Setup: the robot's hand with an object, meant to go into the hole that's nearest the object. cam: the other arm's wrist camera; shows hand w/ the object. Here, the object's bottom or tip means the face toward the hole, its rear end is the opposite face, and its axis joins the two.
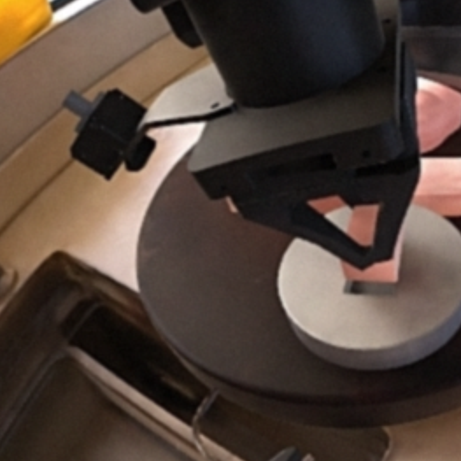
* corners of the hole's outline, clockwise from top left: (356, 236), (403, 238), (393, 296), (342, 293)
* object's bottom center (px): (377, 252)
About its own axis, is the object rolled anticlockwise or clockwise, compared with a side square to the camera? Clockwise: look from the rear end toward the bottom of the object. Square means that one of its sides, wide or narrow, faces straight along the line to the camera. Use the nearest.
clockwise
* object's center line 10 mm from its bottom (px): (374, 239)
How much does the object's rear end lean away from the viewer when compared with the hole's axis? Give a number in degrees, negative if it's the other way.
-3
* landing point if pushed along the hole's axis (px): (378, 262)
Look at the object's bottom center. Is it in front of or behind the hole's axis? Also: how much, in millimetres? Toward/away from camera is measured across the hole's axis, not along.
1.2 mm behind
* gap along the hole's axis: 7.5 mm
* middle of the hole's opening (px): (374, 264)
